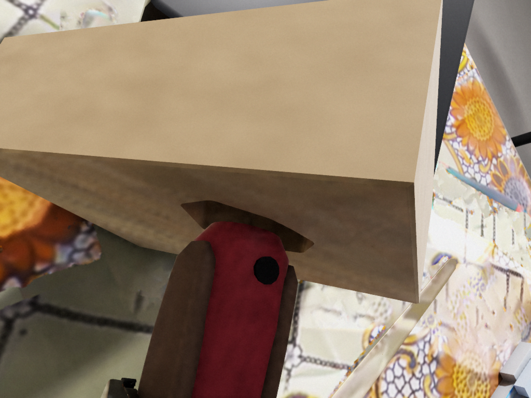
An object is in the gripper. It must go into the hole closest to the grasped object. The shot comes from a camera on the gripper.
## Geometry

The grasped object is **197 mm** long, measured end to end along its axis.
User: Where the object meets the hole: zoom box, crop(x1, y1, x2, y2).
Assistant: crop(110, 108, 400, 398)
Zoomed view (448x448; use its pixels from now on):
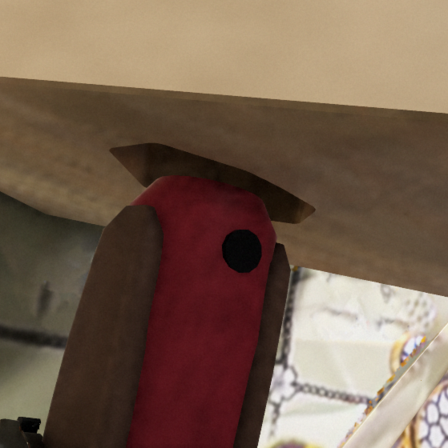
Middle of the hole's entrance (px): (210, 187)
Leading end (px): (211, 188)
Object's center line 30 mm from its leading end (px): (166, 384)
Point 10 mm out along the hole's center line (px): (192, 244)
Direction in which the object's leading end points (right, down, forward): [0.20, -0.92, 0.33]
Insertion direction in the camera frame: [0.26, -0.90, 0.34]
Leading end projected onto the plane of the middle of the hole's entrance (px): (213, 181)

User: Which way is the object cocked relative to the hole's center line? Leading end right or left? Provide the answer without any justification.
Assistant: Left

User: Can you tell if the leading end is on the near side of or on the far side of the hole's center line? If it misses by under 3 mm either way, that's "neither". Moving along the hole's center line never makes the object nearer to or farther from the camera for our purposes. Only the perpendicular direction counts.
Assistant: Near side
